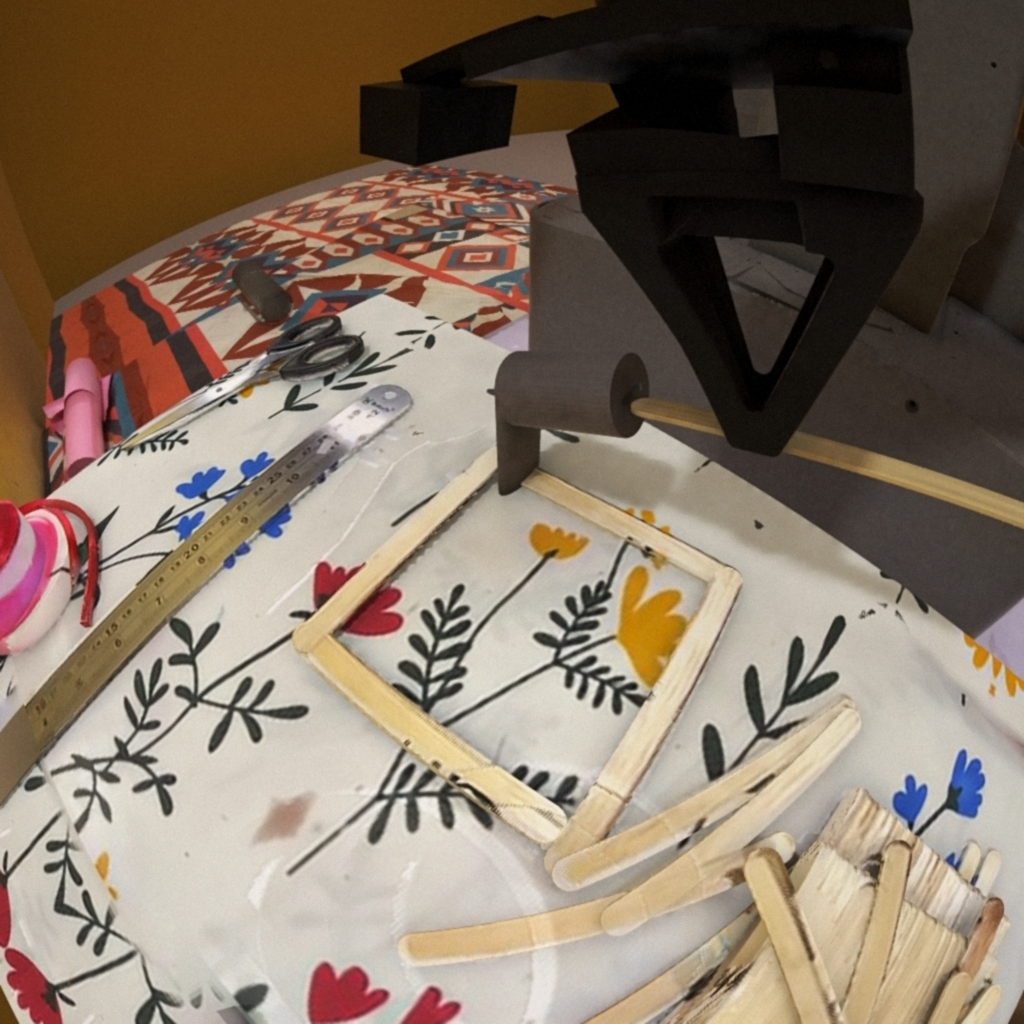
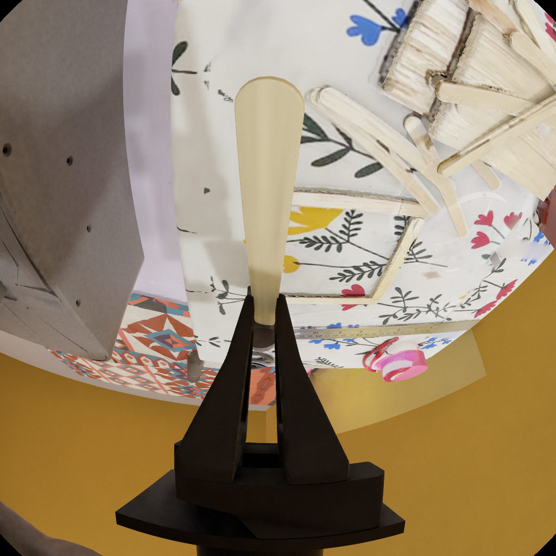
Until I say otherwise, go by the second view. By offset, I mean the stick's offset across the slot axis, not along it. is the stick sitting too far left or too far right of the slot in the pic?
too far right
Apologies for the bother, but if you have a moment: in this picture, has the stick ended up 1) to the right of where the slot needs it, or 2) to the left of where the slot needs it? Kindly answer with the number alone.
1
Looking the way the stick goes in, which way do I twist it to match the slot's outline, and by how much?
Counterclockwise, 8°
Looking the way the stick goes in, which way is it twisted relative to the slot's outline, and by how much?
Clockwise, 8°
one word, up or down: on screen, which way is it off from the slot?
up
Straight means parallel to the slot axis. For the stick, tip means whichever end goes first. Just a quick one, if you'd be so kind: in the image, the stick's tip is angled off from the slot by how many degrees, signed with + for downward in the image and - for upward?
+7°
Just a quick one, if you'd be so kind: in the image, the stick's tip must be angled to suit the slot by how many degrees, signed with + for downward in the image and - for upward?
-7°
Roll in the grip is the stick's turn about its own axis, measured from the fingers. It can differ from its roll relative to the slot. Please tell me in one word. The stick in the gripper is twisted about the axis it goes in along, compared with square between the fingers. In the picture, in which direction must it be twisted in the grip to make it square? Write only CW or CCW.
CCW
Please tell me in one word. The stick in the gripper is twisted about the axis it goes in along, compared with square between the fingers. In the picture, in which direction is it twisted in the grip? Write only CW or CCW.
CW
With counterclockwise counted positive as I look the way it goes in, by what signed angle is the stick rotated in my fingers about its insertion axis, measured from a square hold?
-8°
